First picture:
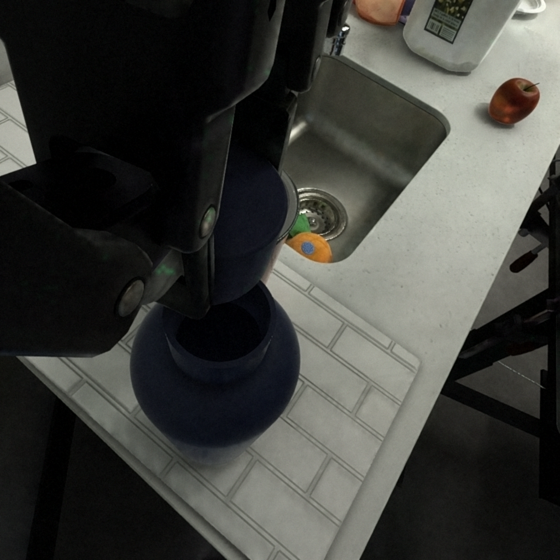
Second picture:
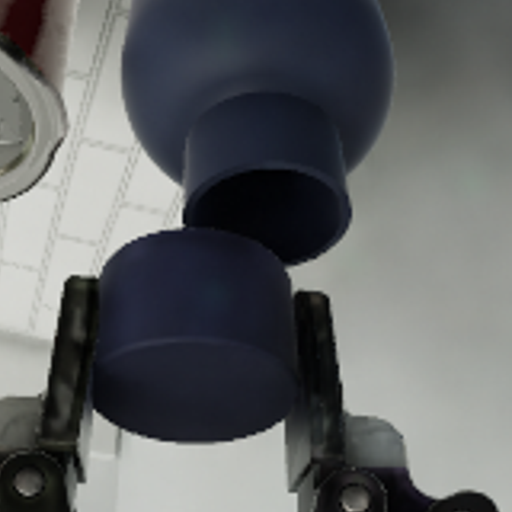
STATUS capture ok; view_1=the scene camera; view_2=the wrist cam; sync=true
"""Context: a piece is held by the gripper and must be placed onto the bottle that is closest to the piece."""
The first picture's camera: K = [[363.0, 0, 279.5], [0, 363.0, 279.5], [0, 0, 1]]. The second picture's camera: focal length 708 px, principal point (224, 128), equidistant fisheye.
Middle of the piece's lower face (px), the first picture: (204, 246)
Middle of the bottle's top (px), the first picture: (221, 312)
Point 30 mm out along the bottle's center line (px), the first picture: (223, 264)
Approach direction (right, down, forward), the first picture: [-0.16, 0.48, 0.86]
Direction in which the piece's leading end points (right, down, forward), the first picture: [-0.23, 0.46, 0.86]
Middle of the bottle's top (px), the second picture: (267, 220)
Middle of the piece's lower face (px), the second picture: (194, 290)
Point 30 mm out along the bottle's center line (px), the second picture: (274, 343)
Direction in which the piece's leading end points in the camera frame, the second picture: [-0.01, -0.63, 0.78]
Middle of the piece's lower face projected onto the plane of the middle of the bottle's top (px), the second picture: (195, 255)
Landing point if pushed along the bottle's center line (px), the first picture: (204, 262)
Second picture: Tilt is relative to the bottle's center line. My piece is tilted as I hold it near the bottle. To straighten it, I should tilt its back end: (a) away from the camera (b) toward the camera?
a
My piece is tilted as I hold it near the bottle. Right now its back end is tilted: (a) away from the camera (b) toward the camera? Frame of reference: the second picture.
b
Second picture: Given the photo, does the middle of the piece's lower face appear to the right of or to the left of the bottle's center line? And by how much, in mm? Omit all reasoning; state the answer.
Left, 15.9 mm
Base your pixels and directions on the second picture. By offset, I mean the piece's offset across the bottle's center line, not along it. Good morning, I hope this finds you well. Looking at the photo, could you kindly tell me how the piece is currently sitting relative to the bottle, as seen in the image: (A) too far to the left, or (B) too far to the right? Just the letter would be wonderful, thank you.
A
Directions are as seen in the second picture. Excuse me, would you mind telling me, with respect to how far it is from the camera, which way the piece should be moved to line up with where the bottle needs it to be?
Nearer the camera
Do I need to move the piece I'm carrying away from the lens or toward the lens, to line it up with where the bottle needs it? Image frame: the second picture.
I need to move it toward the lens.
